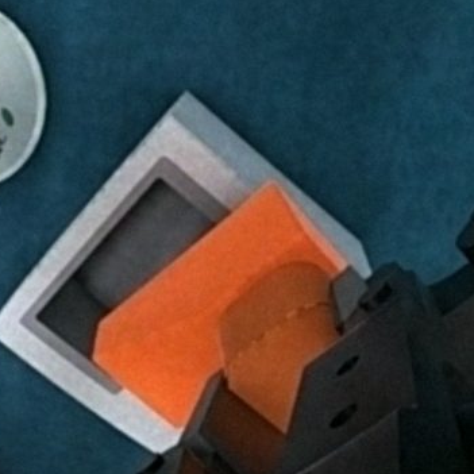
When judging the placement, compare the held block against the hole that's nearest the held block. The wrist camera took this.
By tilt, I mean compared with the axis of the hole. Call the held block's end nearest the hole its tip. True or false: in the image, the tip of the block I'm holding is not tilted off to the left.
False
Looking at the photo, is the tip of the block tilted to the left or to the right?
To the left.
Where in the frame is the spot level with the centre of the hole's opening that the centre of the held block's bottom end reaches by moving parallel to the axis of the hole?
(223, 271)
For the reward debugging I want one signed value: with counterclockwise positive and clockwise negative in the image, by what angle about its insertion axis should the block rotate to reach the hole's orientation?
8°
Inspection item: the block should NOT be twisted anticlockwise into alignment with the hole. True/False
False
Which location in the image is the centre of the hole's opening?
(135, 288)
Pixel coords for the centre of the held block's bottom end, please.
(220, 294)
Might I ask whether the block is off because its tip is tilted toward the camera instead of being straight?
No
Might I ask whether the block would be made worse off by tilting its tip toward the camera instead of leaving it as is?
No
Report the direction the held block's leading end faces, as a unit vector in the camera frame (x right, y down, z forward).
[-0.15, -0.18, 0.97]
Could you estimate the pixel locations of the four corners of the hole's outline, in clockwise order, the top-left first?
(158, 175), (251, 252), (117, 381), (33, 317)
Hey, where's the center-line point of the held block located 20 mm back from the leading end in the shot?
(227, 330)
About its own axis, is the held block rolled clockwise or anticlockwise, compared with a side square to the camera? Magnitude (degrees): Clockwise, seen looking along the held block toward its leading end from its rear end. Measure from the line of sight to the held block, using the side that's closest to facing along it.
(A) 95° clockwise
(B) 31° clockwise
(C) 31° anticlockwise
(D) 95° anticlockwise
C
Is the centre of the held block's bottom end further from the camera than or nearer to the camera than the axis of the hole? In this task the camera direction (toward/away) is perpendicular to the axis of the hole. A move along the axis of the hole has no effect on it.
nearer
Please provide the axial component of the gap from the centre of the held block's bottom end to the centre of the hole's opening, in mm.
14.8
